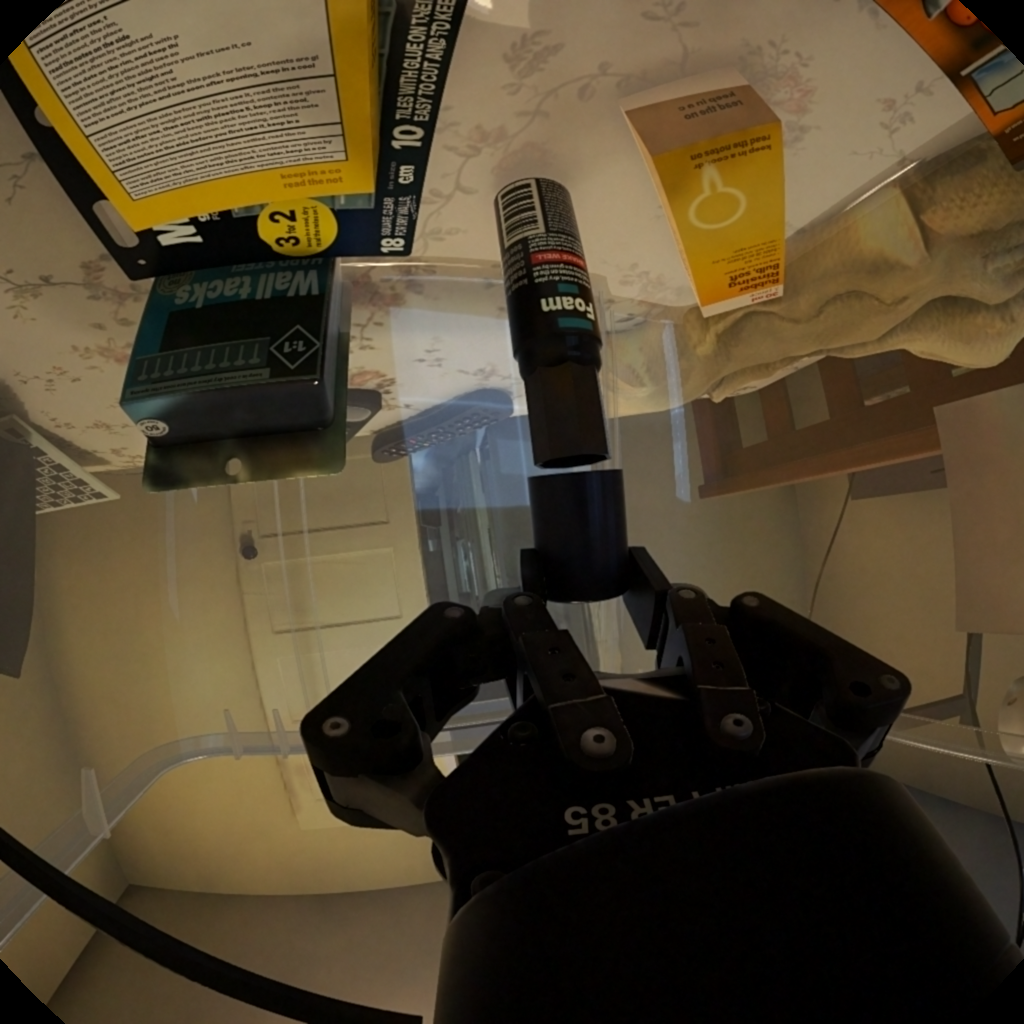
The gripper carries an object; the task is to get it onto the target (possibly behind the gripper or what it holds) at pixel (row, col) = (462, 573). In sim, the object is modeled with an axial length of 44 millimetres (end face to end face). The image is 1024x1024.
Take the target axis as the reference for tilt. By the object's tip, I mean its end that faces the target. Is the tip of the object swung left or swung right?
It's swung right.
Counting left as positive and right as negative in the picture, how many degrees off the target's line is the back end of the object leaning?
2.3°
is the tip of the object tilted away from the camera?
no
